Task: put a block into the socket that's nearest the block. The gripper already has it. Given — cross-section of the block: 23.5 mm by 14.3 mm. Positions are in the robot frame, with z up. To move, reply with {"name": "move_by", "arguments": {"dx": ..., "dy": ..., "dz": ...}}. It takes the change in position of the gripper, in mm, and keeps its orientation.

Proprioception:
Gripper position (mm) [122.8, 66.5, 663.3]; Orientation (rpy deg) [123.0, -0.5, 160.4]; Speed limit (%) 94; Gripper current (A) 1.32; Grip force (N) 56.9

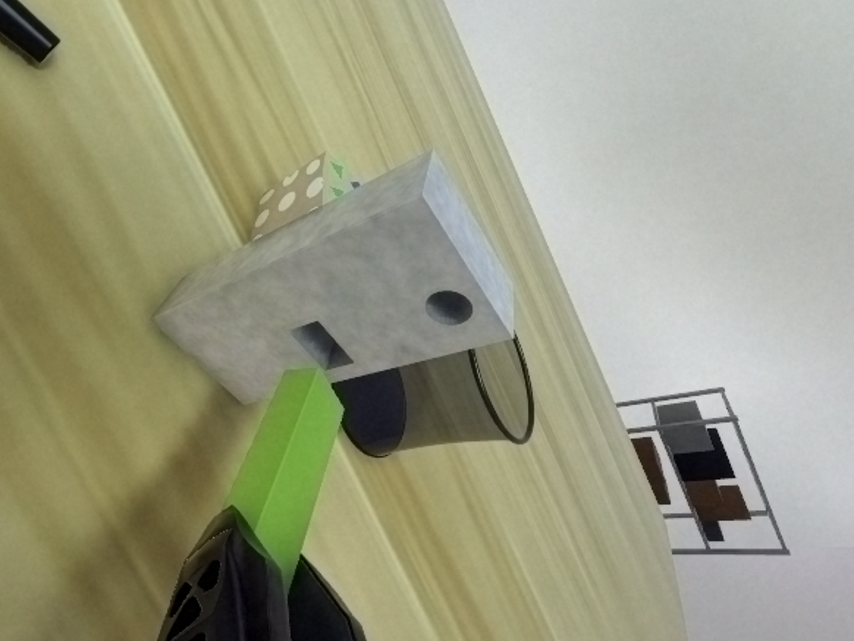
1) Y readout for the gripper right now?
66.5
